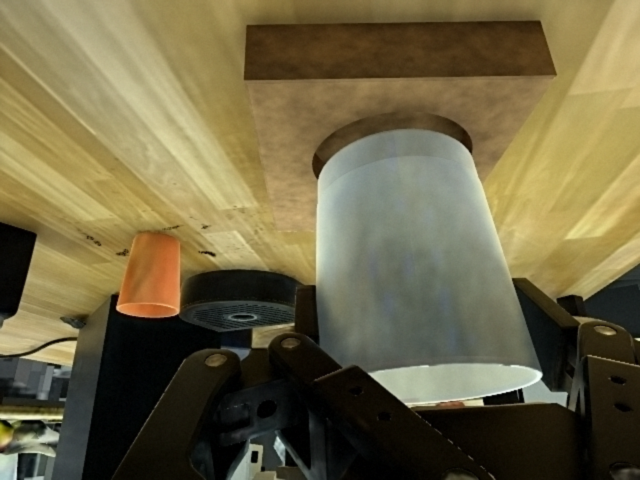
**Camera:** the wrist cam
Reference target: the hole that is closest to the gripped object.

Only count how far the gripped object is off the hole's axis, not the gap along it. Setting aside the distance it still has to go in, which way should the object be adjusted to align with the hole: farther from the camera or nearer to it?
Farther
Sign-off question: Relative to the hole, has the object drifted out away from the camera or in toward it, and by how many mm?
In toward the camera, 4 mm
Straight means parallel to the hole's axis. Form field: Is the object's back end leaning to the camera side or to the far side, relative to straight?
The back end leans 5° to the camera side.
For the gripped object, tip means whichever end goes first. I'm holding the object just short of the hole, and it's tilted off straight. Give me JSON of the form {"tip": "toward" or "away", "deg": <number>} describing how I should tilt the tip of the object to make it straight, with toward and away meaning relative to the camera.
{"tip": "toward", "deg": 5}
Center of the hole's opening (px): (390, 163)
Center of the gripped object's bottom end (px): (393, 180)
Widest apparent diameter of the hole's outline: 161 px
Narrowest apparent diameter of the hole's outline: 86 px
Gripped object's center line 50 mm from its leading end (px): (410, 292)
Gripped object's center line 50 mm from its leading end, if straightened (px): (406, 296)
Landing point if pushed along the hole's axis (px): (391, 157)
